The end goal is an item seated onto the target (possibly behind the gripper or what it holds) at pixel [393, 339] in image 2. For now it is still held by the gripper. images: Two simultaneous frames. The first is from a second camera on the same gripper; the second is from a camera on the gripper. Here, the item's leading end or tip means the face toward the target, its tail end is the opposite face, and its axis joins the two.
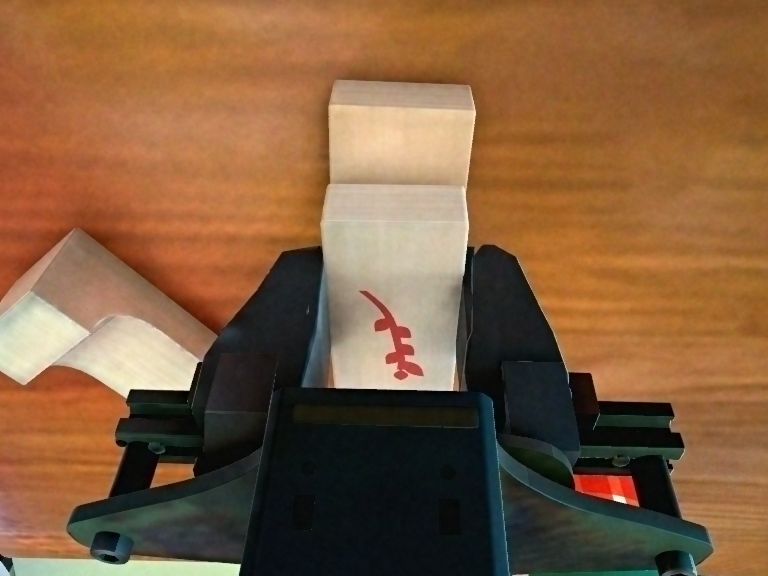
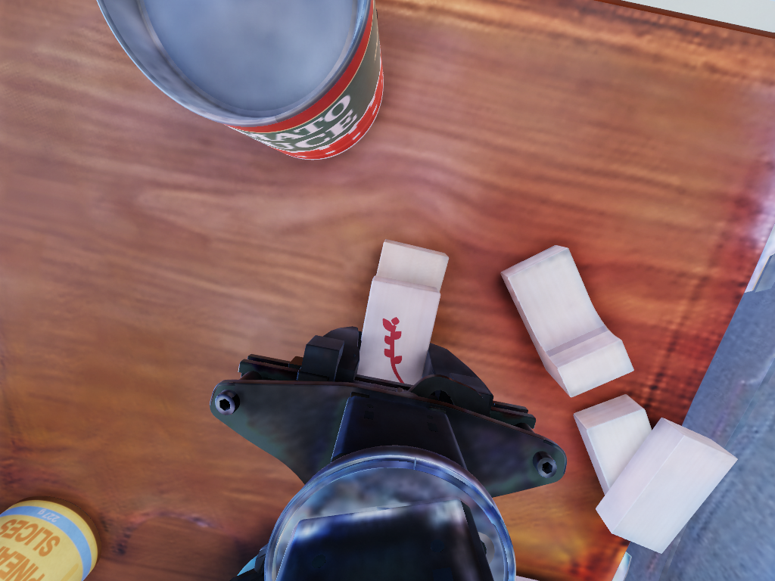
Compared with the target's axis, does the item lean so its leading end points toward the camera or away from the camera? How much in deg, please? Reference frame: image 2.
3 deg away
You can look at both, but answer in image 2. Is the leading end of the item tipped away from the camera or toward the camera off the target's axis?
Away
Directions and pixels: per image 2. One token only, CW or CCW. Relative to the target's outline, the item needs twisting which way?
CW
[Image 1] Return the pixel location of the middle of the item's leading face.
[394, 290]
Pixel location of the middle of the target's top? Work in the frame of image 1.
[393, 280]
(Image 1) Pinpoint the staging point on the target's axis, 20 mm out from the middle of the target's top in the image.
[392, 334]
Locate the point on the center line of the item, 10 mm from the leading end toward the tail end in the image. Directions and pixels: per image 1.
[394, 318]
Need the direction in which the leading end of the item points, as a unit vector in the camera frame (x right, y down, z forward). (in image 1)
[0.03, -0.66, 0.75]
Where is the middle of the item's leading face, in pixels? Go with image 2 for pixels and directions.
[392, 343]
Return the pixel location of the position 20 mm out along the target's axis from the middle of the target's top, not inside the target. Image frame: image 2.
[393, 357]
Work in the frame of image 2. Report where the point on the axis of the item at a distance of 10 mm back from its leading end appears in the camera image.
[392, 350]
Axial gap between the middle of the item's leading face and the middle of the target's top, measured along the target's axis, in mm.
4.0 mm
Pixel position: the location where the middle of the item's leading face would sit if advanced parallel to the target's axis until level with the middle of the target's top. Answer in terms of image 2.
[392, 340]
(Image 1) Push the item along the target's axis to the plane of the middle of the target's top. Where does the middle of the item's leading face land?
[395, 280]
